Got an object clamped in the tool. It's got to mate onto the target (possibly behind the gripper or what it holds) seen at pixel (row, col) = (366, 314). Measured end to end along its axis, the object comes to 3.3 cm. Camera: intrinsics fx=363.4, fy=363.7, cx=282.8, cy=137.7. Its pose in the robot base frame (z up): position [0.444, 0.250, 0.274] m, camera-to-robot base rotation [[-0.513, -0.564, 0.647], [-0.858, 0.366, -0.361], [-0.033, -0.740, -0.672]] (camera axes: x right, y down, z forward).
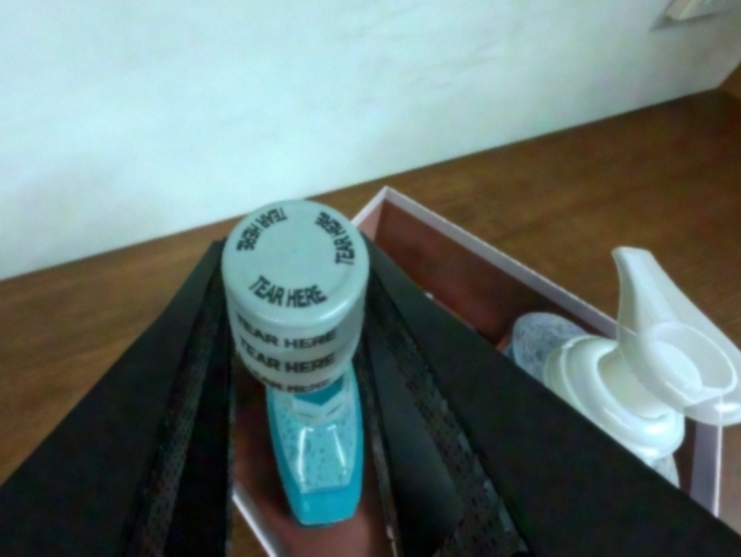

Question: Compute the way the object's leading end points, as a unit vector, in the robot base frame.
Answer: [-0.08, 0.04, -1.00]
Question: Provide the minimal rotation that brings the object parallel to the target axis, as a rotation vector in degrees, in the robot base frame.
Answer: [-3, -4, 0]
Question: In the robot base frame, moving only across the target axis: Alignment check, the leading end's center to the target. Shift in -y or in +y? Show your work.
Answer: Move right ≈ 6.1 mm, along [-0.51, -0.86, 0.00]
Move down in the image ≈ -3.8 mm, along [-0.86, 0.51, 0.00]
y: 6.1 × -0.86 + -3.8 × 0.51 = -7.2 mm
So: -y
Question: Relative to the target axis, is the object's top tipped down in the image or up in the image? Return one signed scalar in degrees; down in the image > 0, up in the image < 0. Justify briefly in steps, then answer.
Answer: Leading end at [296, 325]
30 mm back along its center line: [294, 257]
If it were straight, that would be at [295, 269]
The difference has a component of 11.6 px up in the image
At about 4.39 px/mm, that's 11.6 / 4.39 = 2.6 mm
Its top leans asin(2.6 / 30) = 5° that way, so its leading end points down in the image
So: -5
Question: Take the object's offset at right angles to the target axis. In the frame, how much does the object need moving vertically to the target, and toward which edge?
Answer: 3.8 mm, toward the top edge
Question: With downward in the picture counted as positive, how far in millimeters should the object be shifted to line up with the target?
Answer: -3.8 mm
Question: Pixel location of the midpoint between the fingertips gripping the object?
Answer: [290, 248]
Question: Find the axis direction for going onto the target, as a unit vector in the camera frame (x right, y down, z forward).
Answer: [0.03, 0.74, 0.67]
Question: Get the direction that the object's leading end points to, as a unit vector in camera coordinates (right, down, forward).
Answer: [0.03, 0.80, 0.60]
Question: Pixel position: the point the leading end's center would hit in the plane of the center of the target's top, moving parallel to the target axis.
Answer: [297, 378]
